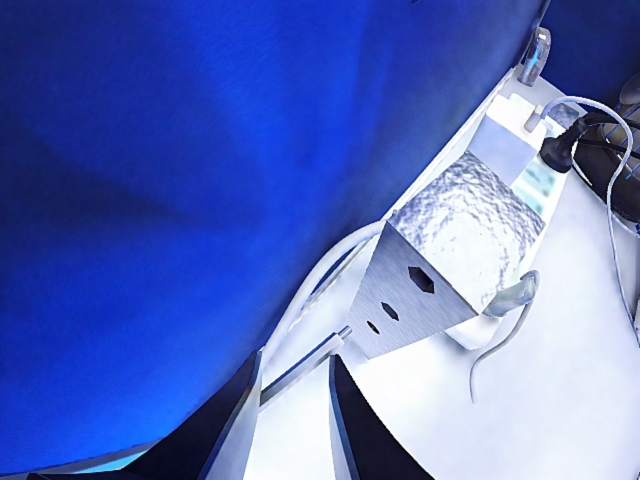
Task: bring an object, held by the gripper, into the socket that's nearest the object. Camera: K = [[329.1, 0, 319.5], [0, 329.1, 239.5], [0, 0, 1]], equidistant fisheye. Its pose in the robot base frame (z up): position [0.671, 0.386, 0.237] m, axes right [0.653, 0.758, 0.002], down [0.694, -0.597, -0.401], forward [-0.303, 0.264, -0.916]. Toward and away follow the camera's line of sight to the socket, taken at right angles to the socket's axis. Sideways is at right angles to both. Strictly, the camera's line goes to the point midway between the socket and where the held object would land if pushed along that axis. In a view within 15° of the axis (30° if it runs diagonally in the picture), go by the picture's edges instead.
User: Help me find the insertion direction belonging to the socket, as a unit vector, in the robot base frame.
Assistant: [0.00, 1.00, 0.00]

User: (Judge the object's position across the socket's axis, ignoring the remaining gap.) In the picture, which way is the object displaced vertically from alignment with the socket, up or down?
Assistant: Up

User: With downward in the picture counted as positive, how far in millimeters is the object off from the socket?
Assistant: -5.1 mm

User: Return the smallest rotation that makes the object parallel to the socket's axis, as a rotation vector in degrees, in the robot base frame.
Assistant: [1, 0, 0]

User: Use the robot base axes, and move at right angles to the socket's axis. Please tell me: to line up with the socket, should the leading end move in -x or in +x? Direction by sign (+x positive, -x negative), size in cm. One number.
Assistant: 0.51

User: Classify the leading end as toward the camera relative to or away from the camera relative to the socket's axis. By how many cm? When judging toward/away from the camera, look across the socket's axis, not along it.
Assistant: Away, 0.01 cm

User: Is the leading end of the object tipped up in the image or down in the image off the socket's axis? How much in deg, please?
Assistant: Down, 0.1°

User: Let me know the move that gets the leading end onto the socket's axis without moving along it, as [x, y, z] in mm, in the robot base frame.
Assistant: [5.1, 0.0, -0.1]

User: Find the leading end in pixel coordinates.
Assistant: [350, 328]

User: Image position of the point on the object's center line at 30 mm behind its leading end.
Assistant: [282, 384]

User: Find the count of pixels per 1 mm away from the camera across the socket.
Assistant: 0.8

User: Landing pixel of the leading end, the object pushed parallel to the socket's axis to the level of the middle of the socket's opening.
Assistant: [380, 301]
